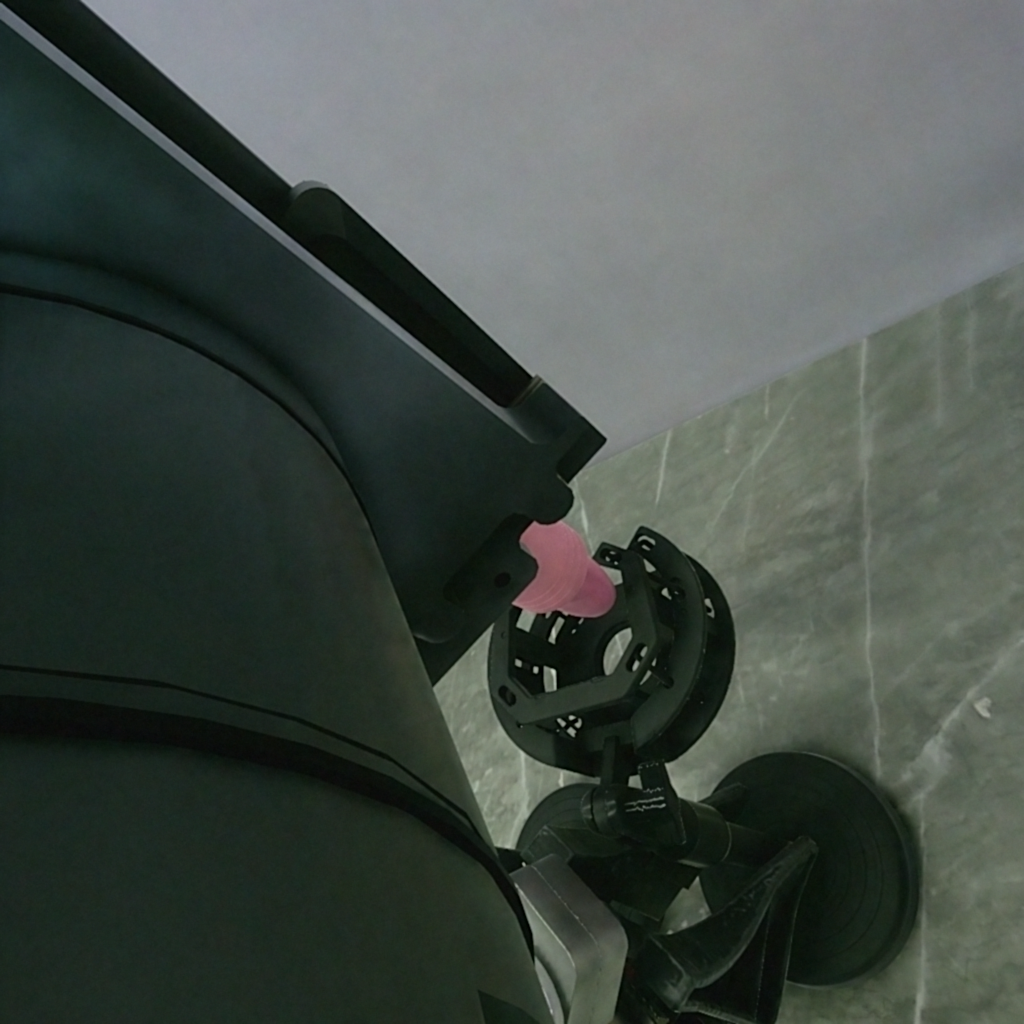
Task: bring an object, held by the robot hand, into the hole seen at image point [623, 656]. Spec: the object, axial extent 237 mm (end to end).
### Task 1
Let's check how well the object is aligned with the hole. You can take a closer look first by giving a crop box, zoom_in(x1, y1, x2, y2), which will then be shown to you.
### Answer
zoom_in(430, 480, 800, 850)
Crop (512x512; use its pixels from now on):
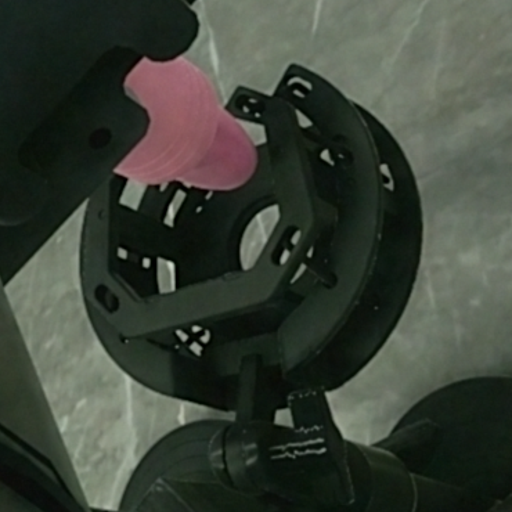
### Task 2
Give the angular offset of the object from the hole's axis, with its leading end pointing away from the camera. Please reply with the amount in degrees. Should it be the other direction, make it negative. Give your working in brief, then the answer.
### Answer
Leading end at (231, 161)
30 mm back along its center line: (175, 129)
If it were straight, that would be at (166, 121)
The difference has a component of 10.7 px nearer to the camera
At about 2.84 px/mm, that's 10.7 / 2.84 = 3.8 mm
Its back end leans asin(3.8 / 30) = 7° that way, so its leading end points further from the camera
Answer: +7
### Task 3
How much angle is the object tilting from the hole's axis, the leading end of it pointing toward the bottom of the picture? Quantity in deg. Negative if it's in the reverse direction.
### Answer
-1
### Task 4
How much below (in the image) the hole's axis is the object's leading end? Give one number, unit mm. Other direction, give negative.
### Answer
-15.5
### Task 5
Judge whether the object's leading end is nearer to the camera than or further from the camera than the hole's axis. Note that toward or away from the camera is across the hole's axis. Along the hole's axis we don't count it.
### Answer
Nearer
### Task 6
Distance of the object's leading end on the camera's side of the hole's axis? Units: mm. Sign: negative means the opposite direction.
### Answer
+11.8
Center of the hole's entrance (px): (268, 243)
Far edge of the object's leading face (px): (209, 149)
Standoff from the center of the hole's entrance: 49.1 mm
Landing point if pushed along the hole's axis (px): (320, 215)
